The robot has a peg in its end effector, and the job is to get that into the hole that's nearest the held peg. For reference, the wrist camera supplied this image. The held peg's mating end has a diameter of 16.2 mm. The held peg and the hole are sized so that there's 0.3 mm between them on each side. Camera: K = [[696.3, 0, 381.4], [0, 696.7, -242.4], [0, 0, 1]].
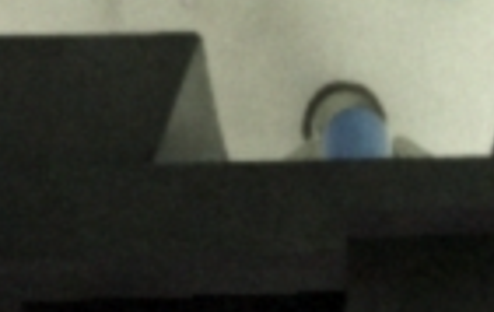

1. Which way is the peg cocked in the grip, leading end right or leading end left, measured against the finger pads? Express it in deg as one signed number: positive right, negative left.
0

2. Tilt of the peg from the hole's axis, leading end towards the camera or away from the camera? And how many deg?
0 degrees

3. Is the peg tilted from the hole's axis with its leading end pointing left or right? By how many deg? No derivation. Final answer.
right, 1 degree

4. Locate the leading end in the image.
(355, 141)

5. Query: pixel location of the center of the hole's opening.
(345, 126)

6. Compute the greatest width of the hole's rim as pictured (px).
71 px

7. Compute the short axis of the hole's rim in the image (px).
65 px

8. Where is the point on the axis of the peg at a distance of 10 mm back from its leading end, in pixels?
(355, 156)

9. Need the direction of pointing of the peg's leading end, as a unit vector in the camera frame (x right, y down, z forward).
[-0.04, 0.18, 0.98]

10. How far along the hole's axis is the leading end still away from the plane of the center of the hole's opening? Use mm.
Can't tell exactly from this far: roughly 0 to 20 mm. A closer look would help.

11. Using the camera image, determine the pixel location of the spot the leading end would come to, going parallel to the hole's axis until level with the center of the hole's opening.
(355, 125)

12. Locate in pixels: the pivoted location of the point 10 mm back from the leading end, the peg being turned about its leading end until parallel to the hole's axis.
(356, 156)
